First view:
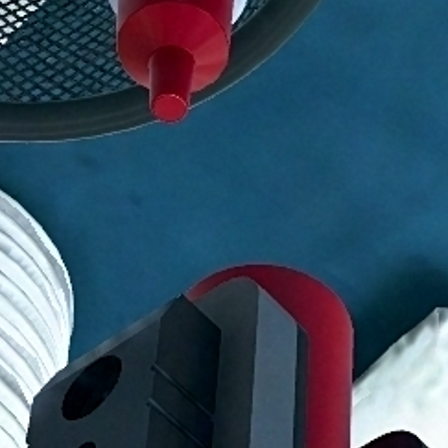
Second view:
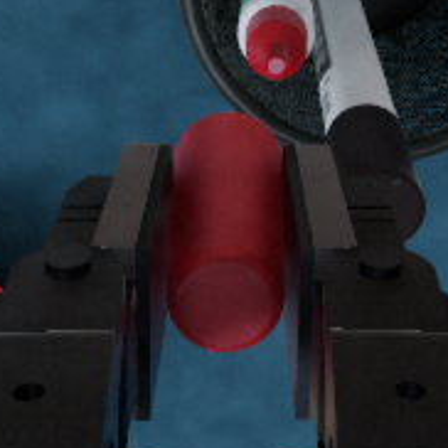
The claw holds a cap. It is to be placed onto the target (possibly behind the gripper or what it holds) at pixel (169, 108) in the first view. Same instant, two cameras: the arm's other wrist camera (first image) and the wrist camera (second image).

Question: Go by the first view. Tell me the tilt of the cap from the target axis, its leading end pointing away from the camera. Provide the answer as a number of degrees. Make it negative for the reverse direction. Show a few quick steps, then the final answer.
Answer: If it were straight, the cap would be seen about 41° from end-on
It's seen about 40° from end-on
Its rear end leans 41 - 40 = 1° towards the camera, so its leading end points away from the camera
Final answer: 1
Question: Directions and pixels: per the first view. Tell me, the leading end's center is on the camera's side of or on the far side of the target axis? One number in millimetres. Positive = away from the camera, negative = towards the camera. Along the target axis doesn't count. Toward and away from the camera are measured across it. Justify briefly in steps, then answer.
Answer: The first view: leading end at (261, 335), target at (169, 108)
The second view: leading end at (228, 162), target at (276, 66)
Let g be the gap along the axis, d the offset away from the first view's camera, and s the offset to the right in the first view
s ≈ 10.8 mm
In the first view it looks 20.2 mm out along the axis: 0.57 g + 0.82 d - 0.03 s = 20.2
In the second view it looks 14.3 mm out along the axis: 0.29 g - 0.76 d + 0.58 s = 14.3
Solving: g = 33.1 mm, d = 2.0 mm
Final answer: 2.0
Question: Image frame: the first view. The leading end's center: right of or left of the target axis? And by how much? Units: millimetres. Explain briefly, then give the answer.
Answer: Leading end at (261, 335), target at (169, 108)
Gap along the axis ≈ 33.0 mm
Pushed straight on, it lands at (269, 132)
Its miss has a component of 101.8 px right
Scale that way ≈ 9.44 px/mm
Offset = 101.8 / 9.44 = 10.8 mm
Final answer: 10.8 mm right
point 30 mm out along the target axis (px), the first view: (150, 290)
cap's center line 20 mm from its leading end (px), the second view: (227, 218)
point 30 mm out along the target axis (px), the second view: (283, 118)
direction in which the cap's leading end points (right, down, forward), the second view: [-0.04, -0.26, 0.97]
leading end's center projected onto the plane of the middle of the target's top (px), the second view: (229, 98)
